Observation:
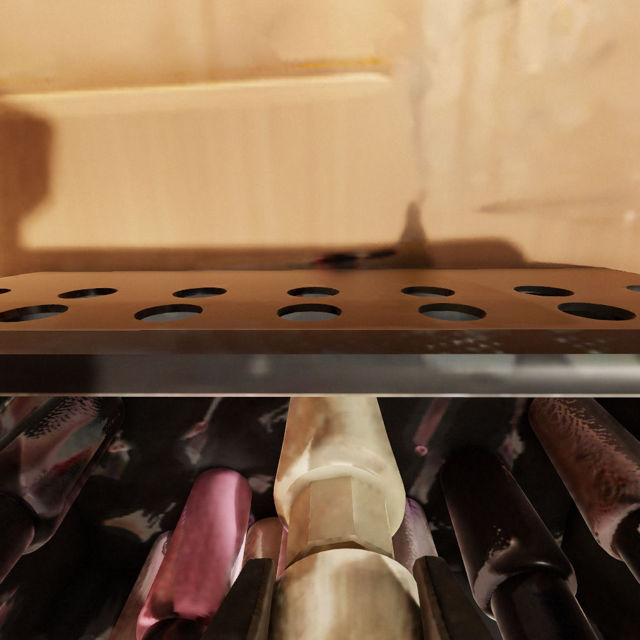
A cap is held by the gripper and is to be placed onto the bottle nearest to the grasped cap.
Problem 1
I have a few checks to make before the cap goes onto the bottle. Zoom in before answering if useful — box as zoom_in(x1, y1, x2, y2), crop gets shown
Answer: zoom_in(260, 430, 470, 640)
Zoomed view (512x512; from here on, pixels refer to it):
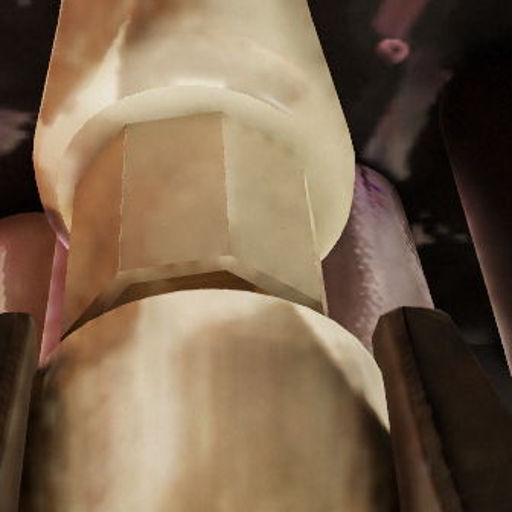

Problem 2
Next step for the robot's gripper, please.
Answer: Tilt the cap's back end 2.7 deg to the near side, pivoting on its leading end. Then slide it straight on.

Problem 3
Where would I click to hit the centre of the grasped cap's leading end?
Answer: (205, 404)

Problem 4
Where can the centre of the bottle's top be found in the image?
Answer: (200, 360)

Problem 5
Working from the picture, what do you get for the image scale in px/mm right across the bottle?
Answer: 12.5

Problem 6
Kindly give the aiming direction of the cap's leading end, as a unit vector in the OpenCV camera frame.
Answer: [0.02, -0.42, 0.91]

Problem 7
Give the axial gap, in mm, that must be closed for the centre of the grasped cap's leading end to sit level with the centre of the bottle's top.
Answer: 3.8 mm

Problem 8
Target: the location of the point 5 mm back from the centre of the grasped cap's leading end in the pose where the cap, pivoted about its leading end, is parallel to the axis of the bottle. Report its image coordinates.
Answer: (207, 466)

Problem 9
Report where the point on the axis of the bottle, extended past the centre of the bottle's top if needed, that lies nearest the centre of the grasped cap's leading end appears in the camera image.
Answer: (201, 403)

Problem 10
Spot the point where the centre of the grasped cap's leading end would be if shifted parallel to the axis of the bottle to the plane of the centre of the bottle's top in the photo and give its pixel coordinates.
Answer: (204, 361)
